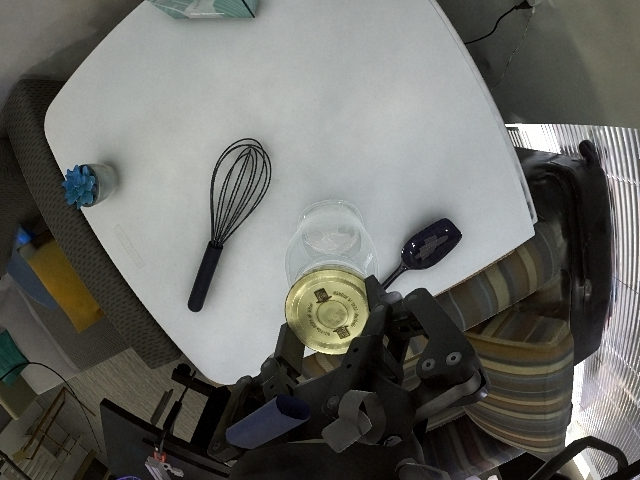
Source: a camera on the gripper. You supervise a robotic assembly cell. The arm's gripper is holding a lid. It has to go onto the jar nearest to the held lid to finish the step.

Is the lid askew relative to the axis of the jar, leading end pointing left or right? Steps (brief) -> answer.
Leading end at (333, 308)
10 mm back along its center line: (331, 314)
If it were straight, that would be at (333, 315)
The difference has a component of 1.8 px left
At about 1.49 px/mm, that's 1.8 / 1.49 = 1.2 mm
Its tail end leans asin(1.2 / 10) = 7° that way, so its leading end points right
So: right
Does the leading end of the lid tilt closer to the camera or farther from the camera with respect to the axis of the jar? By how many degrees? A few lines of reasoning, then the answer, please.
If it were straight, the lid would be seen about 32° from end-on
It's seen about 27° from end-on
Its tail end leans 32 - 27 = 5° closer to the camera, so its leading end points farther from the camera
So: farther, 5°
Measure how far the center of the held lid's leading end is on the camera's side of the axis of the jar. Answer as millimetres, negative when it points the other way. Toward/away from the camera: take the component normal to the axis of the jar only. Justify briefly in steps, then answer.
Leading end at (333, 308), jar at (332, 295)
Gap along the axis ≈ 18.5 mm
Pushed straight on, it lands at (333, 295)
Its miss has a component of 0.2 px farther from the camera
Scale that way ≈ 1.15 px/mm
Offset = 0.2 / 1.15 = 0.2 mm
So: -0.2
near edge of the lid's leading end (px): (333, 263)
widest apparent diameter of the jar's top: 78 px
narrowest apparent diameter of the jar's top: 68 px
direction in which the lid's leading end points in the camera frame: [0.15, -0.22, 0.96]
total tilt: 9°
